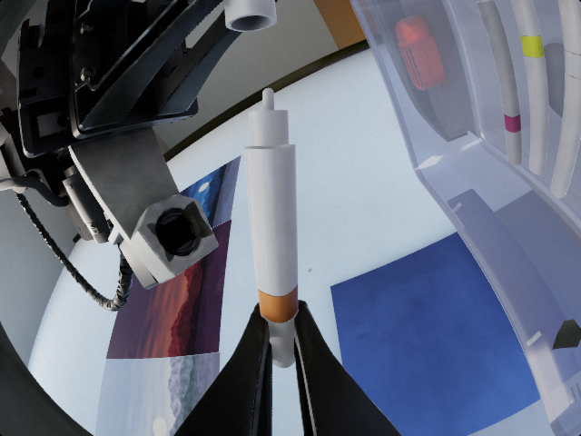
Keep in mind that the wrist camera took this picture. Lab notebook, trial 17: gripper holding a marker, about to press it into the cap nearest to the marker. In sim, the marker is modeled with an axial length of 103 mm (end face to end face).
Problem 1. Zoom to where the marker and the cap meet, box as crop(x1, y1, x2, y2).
crop(70, 0, 400, 330)
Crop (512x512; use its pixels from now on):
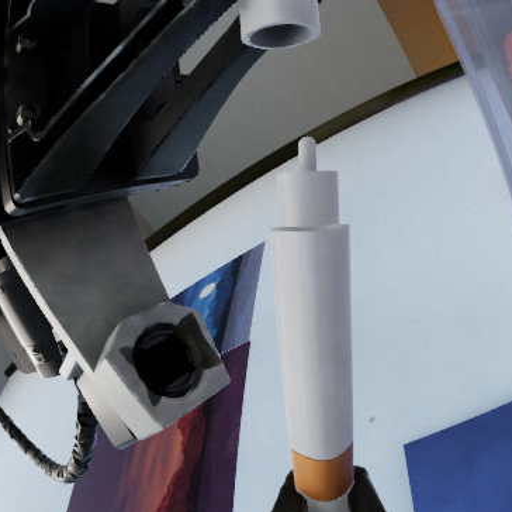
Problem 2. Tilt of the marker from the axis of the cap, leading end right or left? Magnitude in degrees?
right, 3.8 degrees
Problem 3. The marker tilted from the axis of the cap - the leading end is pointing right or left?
right
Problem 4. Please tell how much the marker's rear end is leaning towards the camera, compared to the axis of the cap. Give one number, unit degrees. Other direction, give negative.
-0.5
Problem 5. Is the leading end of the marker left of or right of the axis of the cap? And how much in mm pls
right, 3 mm
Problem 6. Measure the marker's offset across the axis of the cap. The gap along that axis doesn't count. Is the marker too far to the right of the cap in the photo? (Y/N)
Y
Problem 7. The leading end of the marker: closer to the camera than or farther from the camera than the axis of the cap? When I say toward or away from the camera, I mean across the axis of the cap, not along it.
closer
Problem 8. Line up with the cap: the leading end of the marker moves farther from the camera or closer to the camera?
farther
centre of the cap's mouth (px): (281, 36)
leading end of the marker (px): (306, 136)
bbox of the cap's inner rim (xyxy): [249, 24, 312, 47]
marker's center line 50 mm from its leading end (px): (319, 400)
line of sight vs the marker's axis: 82.5 degrees
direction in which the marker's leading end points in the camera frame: [-0.03, -0.92, -0.38]
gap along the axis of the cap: 20 mm
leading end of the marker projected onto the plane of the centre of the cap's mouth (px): (296, 30)
